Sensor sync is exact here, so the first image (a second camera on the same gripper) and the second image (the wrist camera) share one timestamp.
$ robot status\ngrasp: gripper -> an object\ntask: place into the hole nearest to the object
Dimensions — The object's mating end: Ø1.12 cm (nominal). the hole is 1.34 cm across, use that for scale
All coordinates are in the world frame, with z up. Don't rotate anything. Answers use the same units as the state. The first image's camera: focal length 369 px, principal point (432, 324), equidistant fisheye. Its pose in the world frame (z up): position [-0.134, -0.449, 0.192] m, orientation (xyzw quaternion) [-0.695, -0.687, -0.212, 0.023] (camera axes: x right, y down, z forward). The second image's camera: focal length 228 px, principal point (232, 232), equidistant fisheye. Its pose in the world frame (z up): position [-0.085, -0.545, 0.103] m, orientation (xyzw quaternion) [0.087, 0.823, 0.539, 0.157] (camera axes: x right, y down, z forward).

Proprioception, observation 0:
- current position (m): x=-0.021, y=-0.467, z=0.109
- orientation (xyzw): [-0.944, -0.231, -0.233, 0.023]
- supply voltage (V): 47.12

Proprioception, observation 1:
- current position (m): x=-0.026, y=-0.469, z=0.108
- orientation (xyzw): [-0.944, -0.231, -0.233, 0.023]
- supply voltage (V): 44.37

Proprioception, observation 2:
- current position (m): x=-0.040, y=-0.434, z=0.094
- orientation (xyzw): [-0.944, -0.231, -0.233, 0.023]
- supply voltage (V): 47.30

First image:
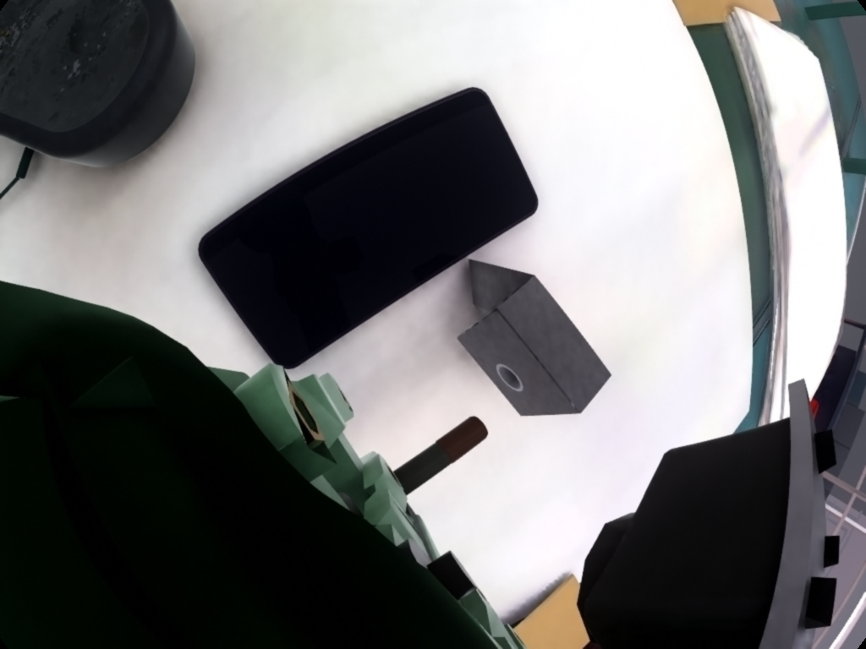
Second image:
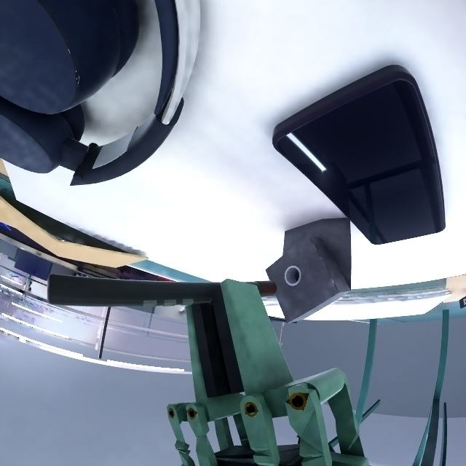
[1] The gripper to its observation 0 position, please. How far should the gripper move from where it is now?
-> x=0.019, y=-0.033, z=0.015
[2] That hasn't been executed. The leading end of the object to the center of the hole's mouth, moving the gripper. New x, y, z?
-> x=-0.053, y=-0.413, z=0.079
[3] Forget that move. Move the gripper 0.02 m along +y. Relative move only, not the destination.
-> x=0.000, y=0.020, z=0.000
